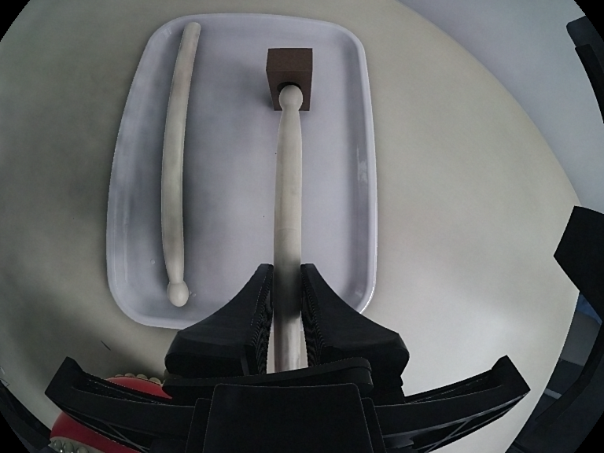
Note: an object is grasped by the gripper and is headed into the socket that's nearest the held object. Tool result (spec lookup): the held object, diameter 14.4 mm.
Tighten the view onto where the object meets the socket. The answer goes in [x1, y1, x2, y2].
[240, 50, 340, 150]
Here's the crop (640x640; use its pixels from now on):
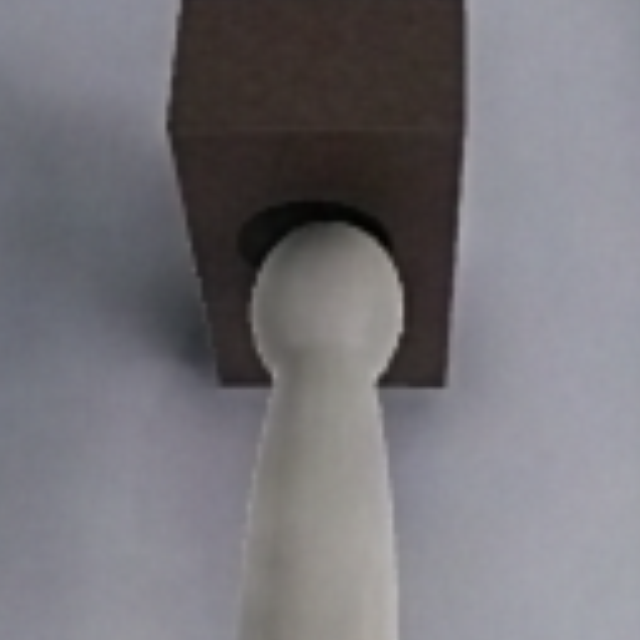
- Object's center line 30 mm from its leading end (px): (321, 489)
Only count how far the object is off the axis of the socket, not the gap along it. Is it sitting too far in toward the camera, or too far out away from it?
Too far in toward the camera
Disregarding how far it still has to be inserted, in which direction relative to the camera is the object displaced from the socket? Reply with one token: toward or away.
toward
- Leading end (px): (329, 233)
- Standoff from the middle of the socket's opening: 0.8 mm
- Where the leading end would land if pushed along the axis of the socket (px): (330, 226)
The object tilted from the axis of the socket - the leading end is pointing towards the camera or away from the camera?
Away
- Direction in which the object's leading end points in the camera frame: [0.01, -1.00, 0.10]
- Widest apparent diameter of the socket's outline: 155 px
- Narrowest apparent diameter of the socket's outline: 83 px
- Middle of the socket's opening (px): (313, 244)
